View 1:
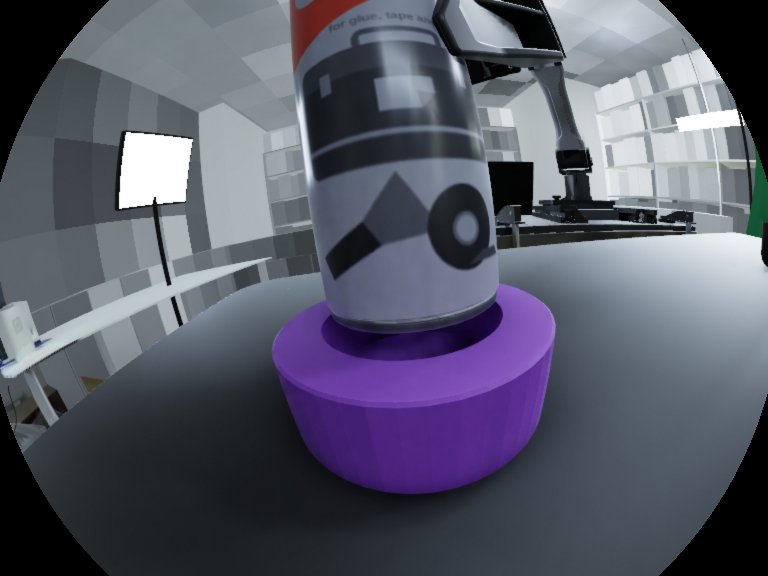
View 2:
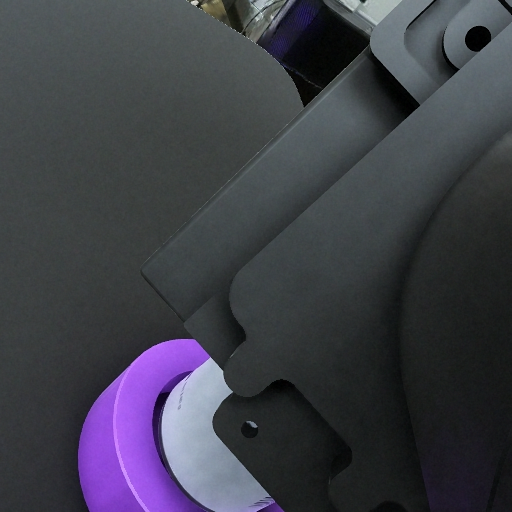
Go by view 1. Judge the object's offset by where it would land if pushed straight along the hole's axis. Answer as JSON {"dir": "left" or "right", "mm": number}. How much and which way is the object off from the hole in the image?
{"dir": "right", "mm": 1.3}
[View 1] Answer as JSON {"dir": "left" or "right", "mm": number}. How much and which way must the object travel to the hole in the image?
{"dir": "left", "mm": 1.3}
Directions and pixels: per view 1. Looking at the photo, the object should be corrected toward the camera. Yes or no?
Yes
